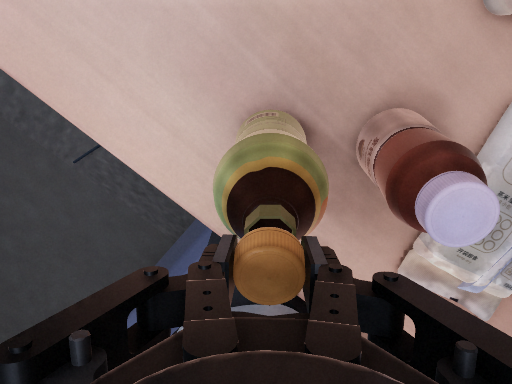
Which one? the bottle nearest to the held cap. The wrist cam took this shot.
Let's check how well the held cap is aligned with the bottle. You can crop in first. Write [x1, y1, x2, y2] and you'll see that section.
[200, 200, 310, 310]
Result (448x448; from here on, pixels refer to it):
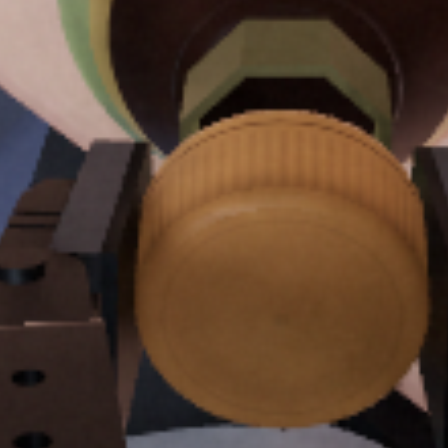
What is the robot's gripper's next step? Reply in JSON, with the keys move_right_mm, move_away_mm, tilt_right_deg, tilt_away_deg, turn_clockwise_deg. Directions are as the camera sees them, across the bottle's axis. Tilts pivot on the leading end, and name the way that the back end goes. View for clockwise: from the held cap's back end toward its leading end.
{"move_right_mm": 0.4, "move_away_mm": -3.1, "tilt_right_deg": 0, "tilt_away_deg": -3, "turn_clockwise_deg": 0}
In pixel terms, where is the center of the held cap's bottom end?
x=281, y=228
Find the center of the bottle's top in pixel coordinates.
x=286, y=161
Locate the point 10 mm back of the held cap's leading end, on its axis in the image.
x=281, y=282
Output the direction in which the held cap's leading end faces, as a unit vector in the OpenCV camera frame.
[0.04, -0.43, 0.90]
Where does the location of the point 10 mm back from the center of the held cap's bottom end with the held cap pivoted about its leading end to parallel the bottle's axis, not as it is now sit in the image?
x=281, y=278
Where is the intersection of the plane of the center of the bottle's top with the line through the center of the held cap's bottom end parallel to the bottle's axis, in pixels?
x=282, y=184
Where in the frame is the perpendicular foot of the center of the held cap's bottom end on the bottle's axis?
x=285, y=203
